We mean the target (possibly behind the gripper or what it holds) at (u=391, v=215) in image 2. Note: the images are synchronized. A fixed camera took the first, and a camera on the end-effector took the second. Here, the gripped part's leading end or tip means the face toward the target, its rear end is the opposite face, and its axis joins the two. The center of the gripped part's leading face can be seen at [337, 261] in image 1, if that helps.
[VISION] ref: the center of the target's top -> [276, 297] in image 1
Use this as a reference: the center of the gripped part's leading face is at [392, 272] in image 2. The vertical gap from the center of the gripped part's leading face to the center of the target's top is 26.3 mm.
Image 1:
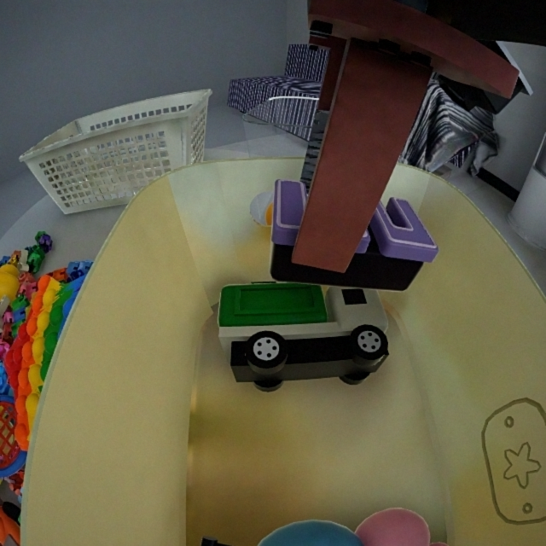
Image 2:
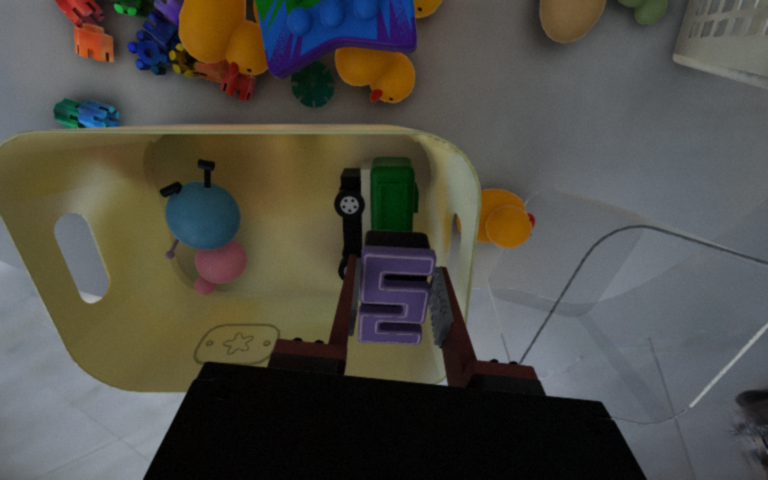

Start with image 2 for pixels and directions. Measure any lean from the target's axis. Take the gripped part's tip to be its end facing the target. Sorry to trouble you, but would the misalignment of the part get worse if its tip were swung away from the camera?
No
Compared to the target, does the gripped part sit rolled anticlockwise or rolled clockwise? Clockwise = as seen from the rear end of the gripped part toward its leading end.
Clockwise
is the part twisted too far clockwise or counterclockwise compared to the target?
clockwise
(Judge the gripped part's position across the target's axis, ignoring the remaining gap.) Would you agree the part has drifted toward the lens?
No
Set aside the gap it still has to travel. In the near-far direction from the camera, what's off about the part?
It's too far from the camera.
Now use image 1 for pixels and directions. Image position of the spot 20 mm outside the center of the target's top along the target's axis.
[276, 272]
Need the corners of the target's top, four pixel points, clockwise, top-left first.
[235, 285], [315, 282], [320, 311], [233, 314]
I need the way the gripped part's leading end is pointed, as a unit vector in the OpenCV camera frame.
[-0.10, 0.70, 0.71]
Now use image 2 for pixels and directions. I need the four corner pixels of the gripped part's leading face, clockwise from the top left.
[366, 228], [426, 231], [414, 310], [362, 307]
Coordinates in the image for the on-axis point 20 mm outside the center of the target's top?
[392, 226]
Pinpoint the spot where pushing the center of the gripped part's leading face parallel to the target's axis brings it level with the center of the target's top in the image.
[391, 253]
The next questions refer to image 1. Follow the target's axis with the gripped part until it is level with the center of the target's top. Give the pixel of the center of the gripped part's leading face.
[329, 295]
